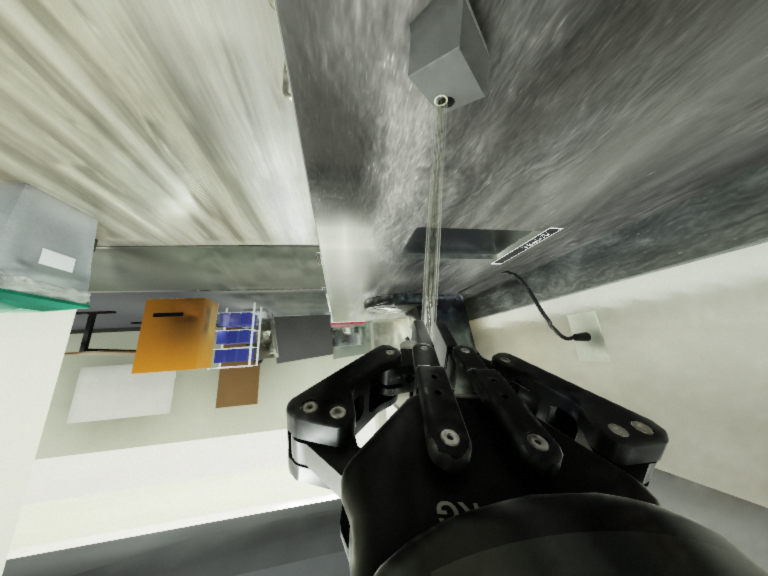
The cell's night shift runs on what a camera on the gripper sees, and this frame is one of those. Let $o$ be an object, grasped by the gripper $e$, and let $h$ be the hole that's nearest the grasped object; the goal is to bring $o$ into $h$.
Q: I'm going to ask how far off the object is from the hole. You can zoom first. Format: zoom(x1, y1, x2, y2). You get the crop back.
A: zoom(410, 60, 510, 160)
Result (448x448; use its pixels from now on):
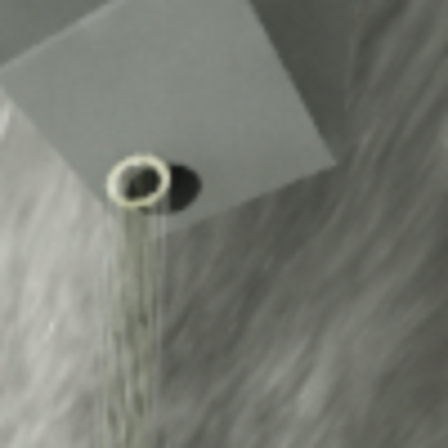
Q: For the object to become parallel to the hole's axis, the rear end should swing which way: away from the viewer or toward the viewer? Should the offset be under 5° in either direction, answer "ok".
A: Away
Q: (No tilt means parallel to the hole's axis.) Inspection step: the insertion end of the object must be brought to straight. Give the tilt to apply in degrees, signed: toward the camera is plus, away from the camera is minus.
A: 7°
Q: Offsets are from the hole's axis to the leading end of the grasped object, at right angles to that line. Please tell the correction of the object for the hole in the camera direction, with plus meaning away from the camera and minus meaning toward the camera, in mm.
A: +3.8 mm
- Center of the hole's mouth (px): (163, 190)
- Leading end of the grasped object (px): (138, 181)
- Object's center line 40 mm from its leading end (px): (125, 415)
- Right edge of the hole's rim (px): (201, 187)
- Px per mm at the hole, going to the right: 6.1
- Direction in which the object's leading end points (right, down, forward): [0.06, -1.00, 0.05]
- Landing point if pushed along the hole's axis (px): (138, 176)
